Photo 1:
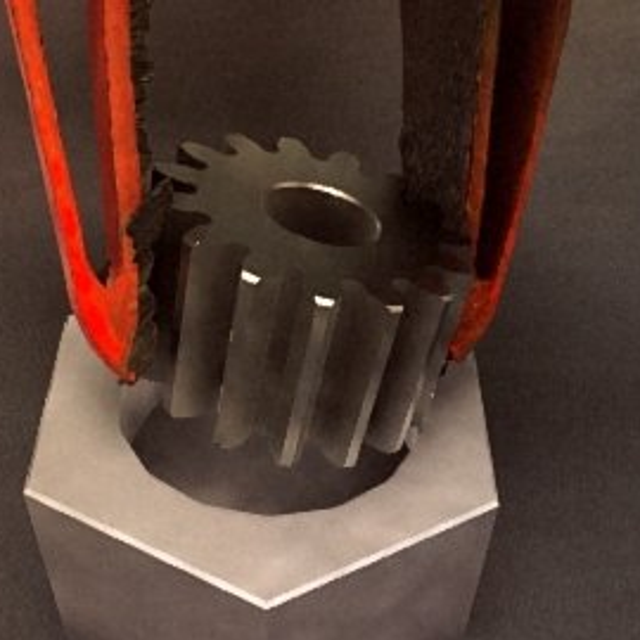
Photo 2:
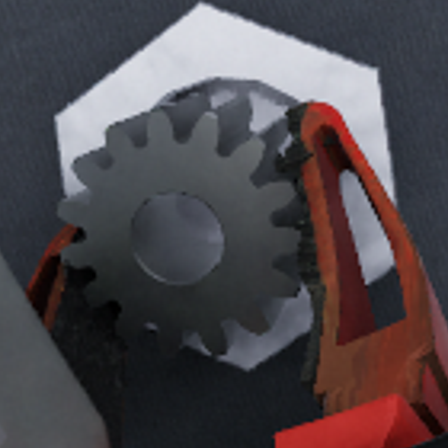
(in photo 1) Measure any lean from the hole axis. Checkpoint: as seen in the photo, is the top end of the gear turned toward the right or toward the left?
right
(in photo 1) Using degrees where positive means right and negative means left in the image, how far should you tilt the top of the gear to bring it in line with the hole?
-10.0°
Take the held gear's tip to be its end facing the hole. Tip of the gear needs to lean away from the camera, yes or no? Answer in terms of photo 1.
Yes
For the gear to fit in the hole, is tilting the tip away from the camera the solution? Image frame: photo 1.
Yes
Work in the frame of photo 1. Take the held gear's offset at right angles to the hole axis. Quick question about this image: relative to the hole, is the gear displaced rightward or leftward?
It's displaced rightward.
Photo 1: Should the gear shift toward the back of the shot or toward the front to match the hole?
Toward the front
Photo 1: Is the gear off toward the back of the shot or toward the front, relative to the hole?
Toward the back
